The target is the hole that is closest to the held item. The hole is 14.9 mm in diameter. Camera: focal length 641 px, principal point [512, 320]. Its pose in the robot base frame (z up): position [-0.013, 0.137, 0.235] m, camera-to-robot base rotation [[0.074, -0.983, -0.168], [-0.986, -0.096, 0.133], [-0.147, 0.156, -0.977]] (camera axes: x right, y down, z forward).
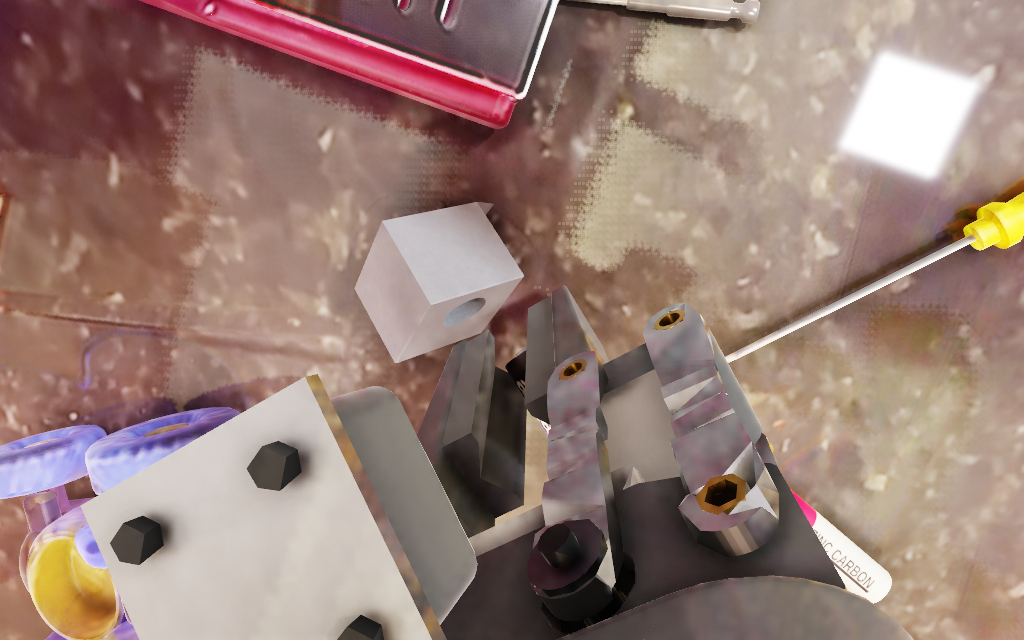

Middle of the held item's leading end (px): [522, 349]
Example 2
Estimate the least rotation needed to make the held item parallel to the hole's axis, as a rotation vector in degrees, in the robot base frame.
[-5, 6, 1]
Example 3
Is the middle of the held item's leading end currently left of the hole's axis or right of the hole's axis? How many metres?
0.009 m right
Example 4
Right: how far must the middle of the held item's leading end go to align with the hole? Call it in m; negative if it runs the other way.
-0.009
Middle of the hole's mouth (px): [464, 312]
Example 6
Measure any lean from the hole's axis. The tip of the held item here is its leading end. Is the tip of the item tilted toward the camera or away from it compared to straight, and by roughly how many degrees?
Toward the camera, 7°
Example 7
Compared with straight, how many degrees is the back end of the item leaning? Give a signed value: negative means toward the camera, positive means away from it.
+7°
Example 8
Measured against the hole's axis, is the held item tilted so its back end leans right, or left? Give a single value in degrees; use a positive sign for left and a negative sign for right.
-1
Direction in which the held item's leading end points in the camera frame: [-0.53, -0.83, 0.15]
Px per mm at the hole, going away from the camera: 1.1
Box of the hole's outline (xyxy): [442, 297, 485, 326]
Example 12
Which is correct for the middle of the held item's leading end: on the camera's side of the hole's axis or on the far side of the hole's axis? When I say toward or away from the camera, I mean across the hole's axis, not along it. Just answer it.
Camera's side
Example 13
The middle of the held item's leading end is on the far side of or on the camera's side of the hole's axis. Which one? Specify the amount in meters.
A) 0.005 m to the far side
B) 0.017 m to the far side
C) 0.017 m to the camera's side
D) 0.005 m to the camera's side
D
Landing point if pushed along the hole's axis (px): [487, 291]
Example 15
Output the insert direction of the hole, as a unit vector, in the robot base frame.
[0.72, 0.61, -0.32]
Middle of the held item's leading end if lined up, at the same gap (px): [498, 368]
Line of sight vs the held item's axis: 84 degrees
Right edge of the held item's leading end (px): [542, 336]
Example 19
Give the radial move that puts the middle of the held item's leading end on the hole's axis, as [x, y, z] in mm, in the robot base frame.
[-7.2, 7.0, -2.6]
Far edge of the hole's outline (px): [468, 318]
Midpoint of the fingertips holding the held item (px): [527, 351]
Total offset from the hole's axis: 0.010 m
